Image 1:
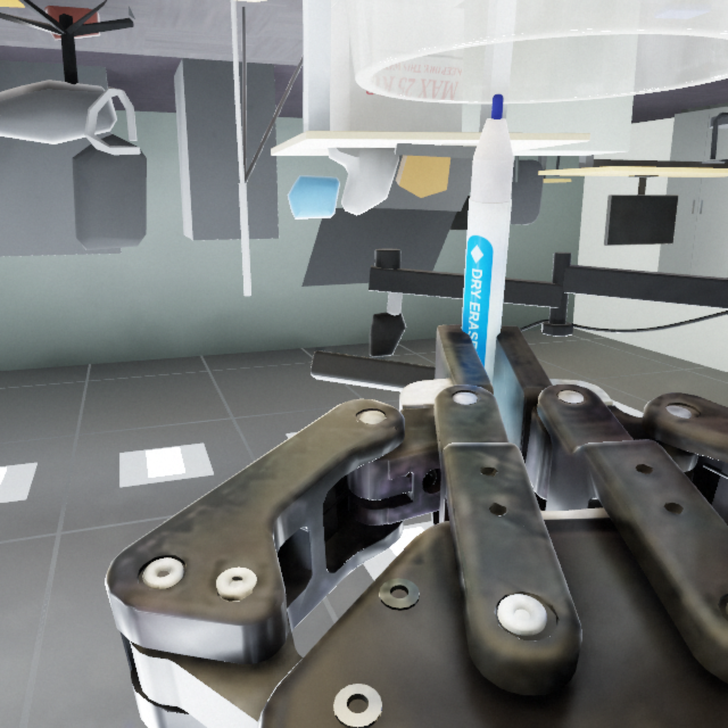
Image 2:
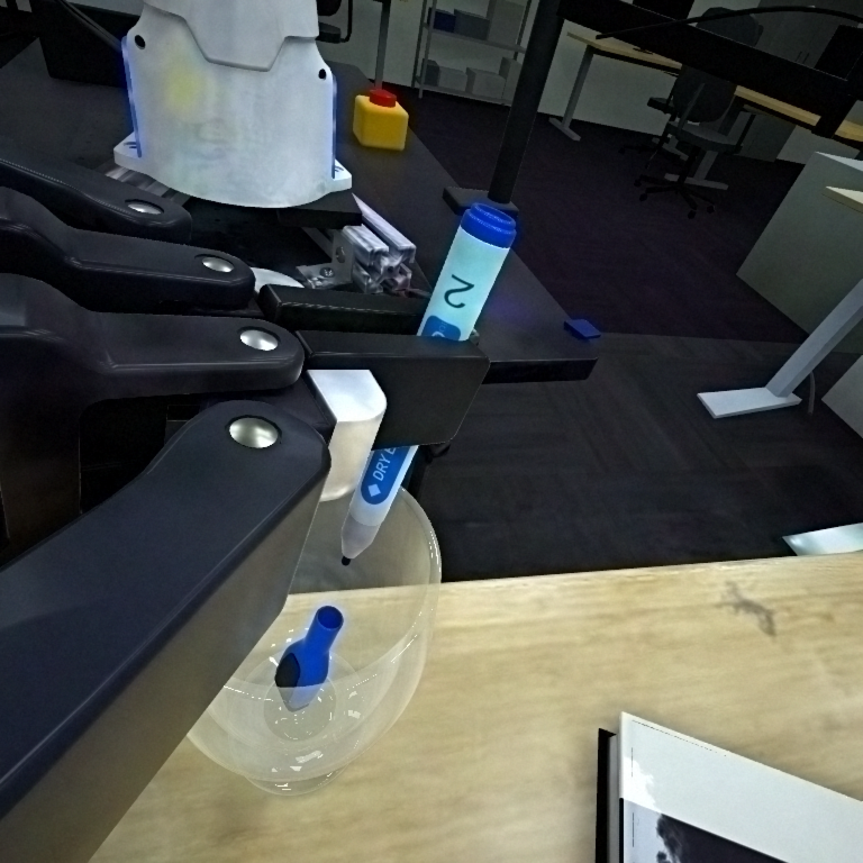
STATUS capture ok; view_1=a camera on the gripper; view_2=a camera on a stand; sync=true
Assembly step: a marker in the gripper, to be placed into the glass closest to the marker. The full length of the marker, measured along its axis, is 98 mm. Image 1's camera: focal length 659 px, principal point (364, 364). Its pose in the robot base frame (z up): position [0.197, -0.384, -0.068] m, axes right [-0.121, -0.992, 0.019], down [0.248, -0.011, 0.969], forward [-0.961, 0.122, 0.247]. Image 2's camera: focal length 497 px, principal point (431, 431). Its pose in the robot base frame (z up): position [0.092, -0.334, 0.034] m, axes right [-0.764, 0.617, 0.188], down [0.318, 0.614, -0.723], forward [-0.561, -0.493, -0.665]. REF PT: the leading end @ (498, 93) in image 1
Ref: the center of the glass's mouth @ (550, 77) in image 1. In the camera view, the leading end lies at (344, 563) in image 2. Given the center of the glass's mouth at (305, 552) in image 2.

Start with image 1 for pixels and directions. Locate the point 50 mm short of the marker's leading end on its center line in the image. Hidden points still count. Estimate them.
(482, 314)
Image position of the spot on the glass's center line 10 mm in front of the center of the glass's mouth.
(548, 130)
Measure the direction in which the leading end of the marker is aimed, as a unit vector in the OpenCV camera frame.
[-0.01, -0.90, -0.44]
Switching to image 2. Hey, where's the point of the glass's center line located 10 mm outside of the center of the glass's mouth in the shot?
(306, 531)
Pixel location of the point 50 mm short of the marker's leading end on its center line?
(403, 427)
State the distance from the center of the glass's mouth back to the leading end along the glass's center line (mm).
2 mm
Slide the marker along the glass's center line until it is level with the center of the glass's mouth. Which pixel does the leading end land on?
(344, 567)
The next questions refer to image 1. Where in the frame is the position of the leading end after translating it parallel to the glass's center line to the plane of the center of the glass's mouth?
(498, 85)
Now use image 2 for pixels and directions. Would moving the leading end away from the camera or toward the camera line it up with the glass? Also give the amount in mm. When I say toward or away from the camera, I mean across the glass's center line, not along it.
Away, 4 mm
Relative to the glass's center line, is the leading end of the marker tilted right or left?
Left
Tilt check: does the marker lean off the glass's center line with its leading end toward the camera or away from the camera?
Toward
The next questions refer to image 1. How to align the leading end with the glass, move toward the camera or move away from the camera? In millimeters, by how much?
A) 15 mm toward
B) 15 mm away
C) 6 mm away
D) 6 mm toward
D
